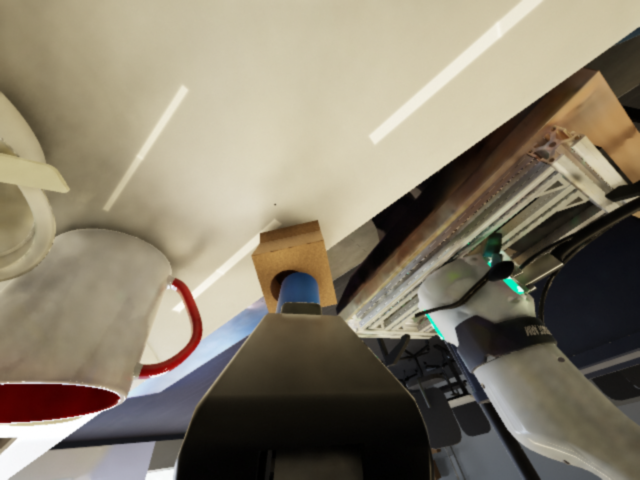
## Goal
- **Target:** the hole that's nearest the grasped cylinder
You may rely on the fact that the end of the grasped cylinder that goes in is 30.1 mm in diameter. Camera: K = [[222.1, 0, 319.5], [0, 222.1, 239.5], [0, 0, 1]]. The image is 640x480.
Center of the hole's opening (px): (290, 288)
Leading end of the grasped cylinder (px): (299, 288)
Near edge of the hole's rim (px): (291, 269)
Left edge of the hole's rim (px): (270, 286)
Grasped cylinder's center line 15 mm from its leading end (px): (299, 299)
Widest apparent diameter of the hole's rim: 39 px
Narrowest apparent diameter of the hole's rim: 35 px
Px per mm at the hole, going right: 1.3
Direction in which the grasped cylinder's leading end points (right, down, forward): [-0.05, -0.32, 0.95]
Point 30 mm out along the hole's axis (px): (287, 308)
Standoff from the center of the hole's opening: 1 mm
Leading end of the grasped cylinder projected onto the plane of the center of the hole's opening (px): (299, 288)
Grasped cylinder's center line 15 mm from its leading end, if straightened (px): (299, 298)
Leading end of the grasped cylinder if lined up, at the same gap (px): (290, 288)
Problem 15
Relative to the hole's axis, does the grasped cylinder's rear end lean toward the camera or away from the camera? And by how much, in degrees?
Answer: Away, 4 deg
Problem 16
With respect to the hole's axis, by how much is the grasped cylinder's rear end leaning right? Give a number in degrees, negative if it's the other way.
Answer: -1
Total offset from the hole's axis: 8 mm
